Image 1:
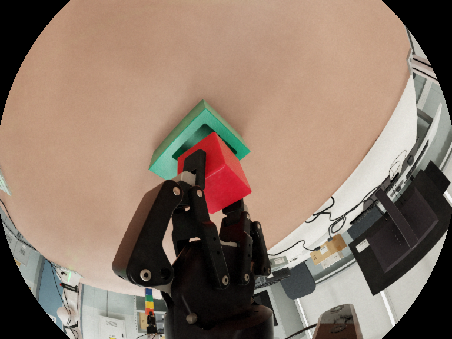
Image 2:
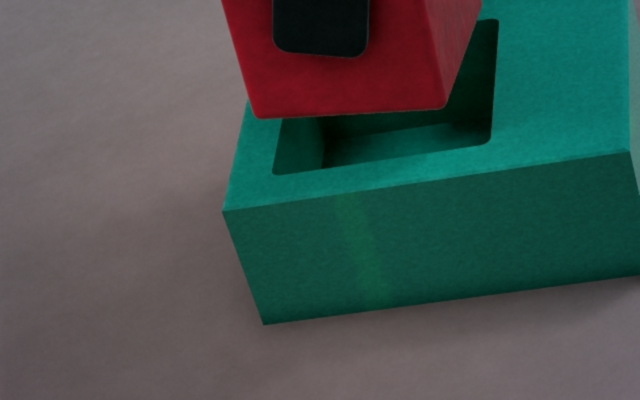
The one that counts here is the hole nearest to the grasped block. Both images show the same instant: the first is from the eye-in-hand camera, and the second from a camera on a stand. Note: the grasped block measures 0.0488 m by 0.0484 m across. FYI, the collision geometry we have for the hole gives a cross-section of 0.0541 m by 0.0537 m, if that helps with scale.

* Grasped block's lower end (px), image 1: [208, 158]
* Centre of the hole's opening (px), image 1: [205, 154]
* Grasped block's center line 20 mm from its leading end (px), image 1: [211, 171]
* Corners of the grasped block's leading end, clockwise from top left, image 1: [176, 157], [214, 130], [238, 159], [205, 180]
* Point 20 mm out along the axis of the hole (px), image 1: [206, 165]
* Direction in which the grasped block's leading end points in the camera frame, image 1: [-0.21, -0.68, 0.70]
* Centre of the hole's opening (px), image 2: [388, 94]
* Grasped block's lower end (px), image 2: [371, 64]
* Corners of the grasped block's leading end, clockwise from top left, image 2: [303, 20], [484, 7], [446, 112], [253, 123]
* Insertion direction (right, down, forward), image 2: [0.26, 0.78, 0.57]
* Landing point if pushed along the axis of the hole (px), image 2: [379, 90]
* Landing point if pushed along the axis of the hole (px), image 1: [208, 154]
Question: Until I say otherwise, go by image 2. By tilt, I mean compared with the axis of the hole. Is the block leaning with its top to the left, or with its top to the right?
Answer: Top to the right
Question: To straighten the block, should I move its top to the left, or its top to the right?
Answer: Top to the left
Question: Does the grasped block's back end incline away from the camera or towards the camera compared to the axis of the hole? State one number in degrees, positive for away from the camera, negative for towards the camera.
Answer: 3
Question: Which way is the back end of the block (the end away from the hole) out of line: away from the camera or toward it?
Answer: Away from the camera
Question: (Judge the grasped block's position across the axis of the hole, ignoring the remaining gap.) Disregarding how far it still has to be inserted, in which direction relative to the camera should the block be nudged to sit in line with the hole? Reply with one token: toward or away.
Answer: toward
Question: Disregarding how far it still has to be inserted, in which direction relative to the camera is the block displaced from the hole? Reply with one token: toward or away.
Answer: away
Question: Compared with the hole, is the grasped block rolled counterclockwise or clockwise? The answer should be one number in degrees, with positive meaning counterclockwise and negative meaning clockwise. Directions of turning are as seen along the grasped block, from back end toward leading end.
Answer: -7
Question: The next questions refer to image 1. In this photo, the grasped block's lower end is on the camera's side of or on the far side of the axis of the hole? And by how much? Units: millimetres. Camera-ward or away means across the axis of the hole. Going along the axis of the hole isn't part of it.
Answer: 0.4 mm to the far side
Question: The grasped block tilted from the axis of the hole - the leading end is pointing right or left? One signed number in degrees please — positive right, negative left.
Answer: -1
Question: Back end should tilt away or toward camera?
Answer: toward
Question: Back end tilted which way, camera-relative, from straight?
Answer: Away from the camera.
